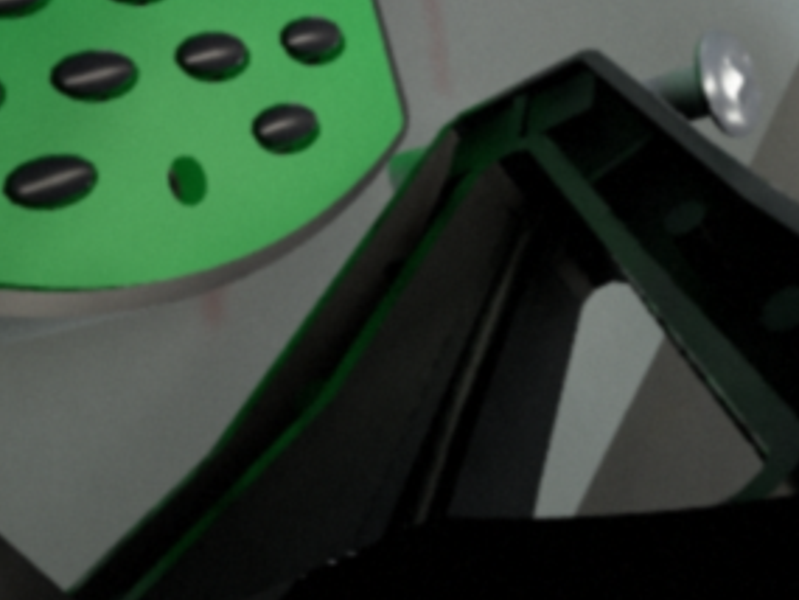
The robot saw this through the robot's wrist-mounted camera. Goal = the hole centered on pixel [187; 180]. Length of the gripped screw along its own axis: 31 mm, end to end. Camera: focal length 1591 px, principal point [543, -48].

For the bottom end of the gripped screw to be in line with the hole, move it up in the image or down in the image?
Up
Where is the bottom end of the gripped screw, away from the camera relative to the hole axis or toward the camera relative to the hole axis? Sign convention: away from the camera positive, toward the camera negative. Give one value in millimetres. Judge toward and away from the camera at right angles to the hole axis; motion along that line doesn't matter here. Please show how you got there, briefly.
Leading end at [402, 177], hole at [187, 180]
Gap along the axis ≈ 18.5 mm
Pushed straight in, it lands at [238, 223]
Its miss has a component of 37.7 px away from the camera
Scale that way ≈ 8.54 px/mm
Offset = 37.7 / 8.54 = 4.4 mm
Answer: +4.4
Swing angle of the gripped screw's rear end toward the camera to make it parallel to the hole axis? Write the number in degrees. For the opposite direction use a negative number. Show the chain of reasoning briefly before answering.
If it were straight, the gripped screw would be seen about 52° from end-on
It's seen about 54° from end-on
Its rear end leans 54 - 52 = 2° away from the camera, so its leading end points toward the camera
Answer: +2
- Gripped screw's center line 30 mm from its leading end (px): [734, 81]
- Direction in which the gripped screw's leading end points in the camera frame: [-0.82, 0.29, 0.49]
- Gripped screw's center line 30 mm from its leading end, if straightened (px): [729, 85]
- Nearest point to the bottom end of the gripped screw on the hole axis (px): [353, 130]
